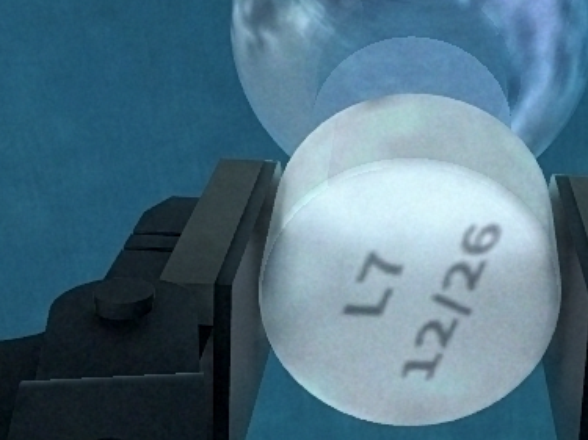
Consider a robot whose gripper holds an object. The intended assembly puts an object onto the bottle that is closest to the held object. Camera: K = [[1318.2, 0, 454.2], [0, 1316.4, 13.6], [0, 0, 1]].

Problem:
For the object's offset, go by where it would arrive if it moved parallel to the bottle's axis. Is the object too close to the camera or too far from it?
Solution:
Too far
